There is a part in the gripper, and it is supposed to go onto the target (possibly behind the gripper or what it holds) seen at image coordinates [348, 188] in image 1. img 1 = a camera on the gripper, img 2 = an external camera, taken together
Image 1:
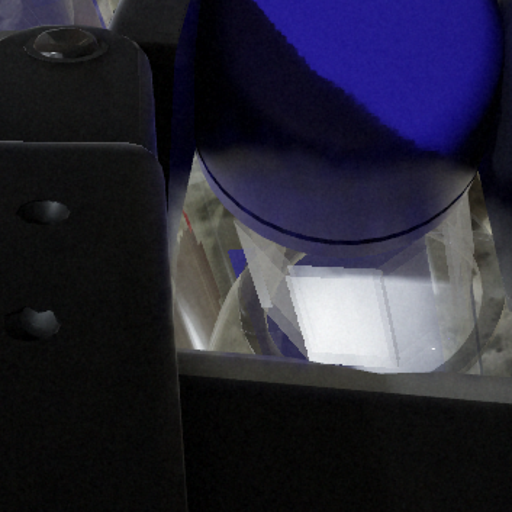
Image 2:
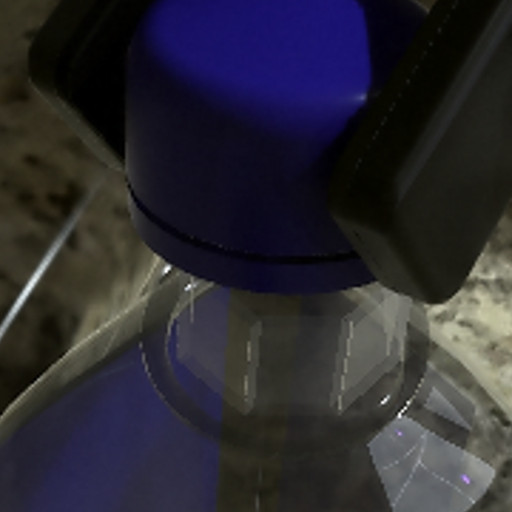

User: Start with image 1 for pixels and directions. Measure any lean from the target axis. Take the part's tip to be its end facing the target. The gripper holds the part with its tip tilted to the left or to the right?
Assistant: The tip is tilted to the left.
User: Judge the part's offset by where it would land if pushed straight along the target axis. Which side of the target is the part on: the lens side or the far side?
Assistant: the far side
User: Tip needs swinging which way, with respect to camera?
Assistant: Toward the camera.
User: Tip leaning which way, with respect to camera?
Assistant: Away from the camera.
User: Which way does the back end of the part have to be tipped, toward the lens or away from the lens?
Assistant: Away from the lens
